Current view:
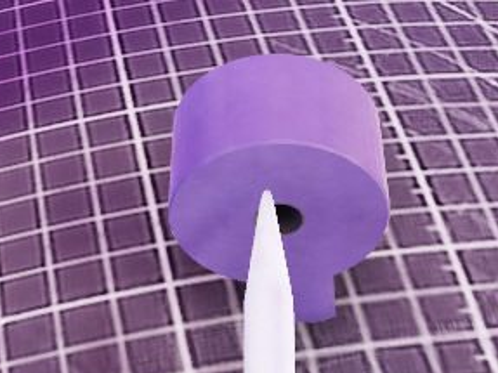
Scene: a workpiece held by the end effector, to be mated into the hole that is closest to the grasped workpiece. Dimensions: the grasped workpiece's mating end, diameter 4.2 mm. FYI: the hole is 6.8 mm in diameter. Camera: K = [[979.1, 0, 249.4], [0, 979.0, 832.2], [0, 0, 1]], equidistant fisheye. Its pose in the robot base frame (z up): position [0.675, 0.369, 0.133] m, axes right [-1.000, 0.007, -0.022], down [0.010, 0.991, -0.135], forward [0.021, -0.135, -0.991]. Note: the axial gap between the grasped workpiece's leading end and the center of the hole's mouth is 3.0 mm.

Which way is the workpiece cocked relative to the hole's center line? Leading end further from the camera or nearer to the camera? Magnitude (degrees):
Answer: nearer, 7°
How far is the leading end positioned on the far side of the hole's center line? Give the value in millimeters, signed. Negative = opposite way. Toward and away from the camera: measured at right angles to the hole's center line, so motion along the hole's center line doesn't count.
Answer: -9.0
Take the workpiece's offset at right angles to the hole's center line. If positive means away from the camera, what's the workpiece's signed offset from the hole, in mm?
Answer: -9.0 mm
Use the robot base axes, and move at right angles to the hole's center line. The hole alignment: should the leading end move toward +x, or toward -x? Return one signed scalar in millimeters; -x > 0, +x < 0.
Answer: +1.8
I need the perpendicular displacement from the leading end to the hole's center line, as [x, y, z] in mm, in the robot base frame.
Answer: [-1.8, 0.0, -8.9]
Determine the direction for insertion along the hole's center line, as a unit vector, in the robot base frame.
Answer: [0.00, -1.00, 0.00]
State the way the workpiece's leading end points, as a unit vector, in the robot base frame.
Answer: [0.00, -0.99, 0.12]
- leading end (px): x=266, y=192
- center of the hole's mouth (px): x=279, y=219
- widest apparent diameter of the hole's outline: 47 px
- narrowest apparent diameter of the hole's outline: 31 px
